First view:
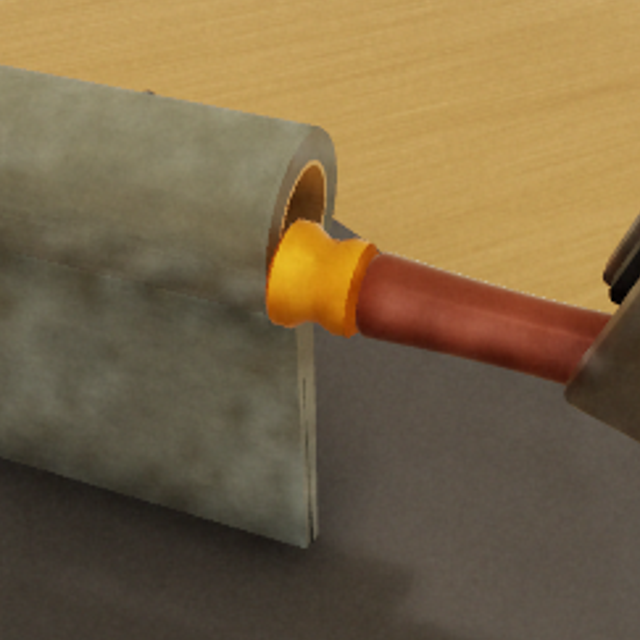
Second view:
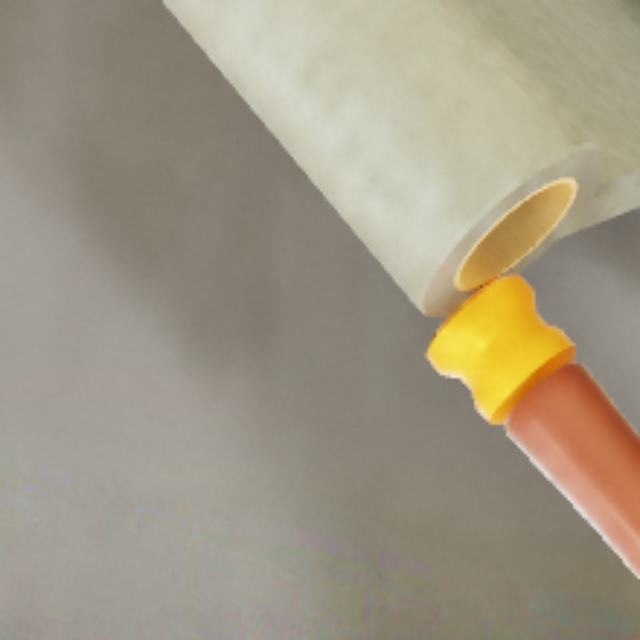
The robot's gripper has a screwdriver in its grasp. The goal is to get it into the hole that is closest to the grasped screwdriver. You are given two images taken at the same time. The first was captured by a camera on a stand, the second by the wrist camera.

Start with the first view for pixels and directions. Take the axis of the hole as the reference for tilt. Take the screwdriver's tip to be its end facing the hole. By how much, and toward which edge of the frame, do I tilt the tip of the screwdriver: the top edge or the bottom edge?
2° toward the bottom edge
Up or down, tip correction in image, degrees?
Down 2°
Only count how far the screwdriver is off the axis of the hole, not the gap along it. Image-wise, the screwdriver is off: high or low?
Low
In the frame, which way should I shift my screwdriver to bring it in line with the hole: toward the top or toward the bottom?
top
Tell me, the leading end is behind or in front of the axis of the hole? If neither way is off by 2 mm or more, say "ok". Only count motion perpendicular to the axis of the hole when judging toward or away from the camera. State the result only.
in front
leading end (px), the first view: (283,270)
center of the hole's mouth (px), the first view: (303,223)
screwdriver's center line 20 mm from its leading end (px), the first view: (463,317)
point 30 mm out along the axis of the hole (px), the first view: (565,280)
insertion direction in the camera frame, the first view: [-0.94, -0.21, 0.28]
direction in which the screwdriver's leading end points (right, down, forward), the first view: [-0.93, -0.23, 0.27]
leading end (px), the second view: (470,313)
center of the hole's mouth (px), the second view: (516,235)
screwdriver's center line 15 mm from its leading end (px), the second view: (578,438)
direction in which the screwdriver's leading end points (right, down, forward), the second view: [-0.63, -0.68, 0.37]
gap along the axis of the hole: 1.4 mm
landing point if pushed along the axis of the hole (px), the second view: (461,302)
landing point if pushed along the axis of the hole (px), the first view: (272,267)
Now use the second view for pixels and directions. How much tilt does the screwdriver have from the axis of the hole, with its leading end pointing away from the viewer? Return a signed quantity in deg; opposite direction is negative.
-2
